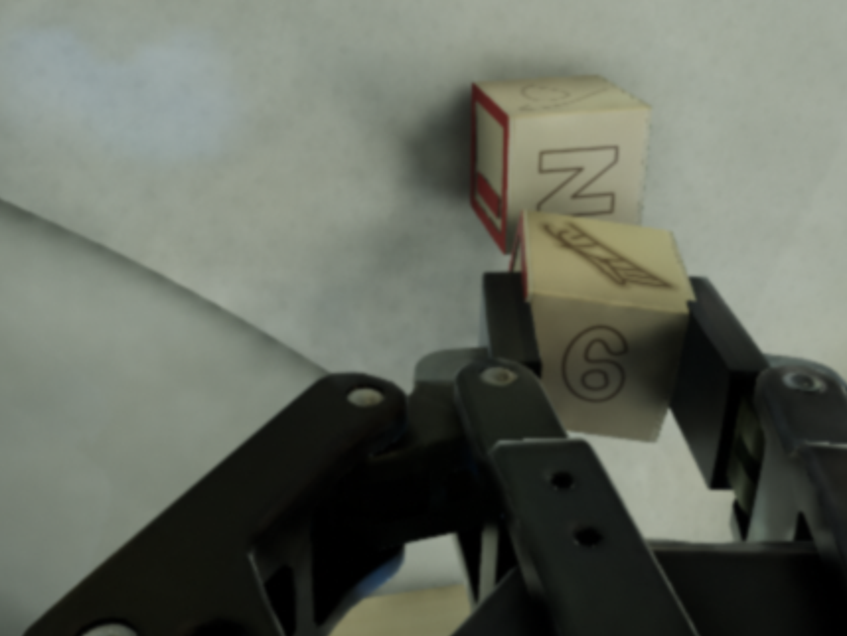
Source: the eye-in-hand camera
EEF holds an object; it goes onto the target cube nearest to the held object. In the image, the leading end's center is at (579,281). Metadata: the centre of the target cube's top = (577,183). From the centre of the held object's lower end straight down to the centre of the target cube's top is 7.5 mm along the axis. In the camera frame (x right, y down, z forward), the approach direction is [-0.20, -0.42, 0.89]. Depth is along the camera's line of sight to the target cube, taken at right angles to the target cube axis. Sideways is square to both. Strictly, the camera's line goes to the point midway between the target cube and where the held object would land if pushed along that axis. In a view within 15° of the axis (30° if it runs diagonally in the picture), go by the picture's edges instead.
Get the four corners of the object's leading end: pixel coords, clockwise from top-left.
(521,207), (671,229), (633,349), (495,329)
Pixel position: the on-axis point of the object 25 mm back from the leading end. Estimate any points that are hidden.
(592,356)
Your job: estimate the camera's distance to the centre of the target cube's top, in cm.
18.6 cm
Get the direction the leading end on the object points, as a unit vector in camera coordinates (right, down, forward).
[0.05, -0.53, 0.85]
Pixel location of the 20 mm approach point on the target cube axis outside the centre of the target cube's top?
(615,219)
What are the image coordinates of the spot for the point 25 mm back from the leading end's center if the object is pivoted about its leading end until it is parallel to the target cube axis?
(628,341)
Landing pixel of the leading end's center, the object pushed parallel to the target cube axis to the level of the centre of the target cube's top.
(567,266)
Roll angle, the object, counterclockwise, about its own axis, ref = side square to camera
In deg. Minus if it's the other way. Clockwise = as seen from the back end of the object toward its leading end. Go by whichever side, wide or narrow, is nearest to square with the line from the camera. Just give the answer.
-20
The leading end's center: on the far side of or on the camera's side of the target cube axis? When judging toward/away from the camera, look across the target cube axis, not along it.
far side
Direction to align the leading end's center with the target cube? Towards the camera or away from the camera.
towards
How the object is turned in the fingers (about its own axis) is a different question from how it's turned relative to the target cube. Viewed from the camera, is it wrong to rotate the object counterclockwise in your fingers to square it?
No
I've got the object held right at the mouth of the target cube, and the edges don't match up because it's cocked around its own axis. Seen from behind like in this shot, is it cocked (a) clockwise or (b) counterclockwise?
a
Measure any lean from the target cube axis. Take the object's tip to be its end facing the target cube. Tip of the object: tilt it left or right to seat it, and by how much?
Left by 15°
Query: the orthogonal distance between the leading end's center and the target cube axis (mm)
18.5 mm
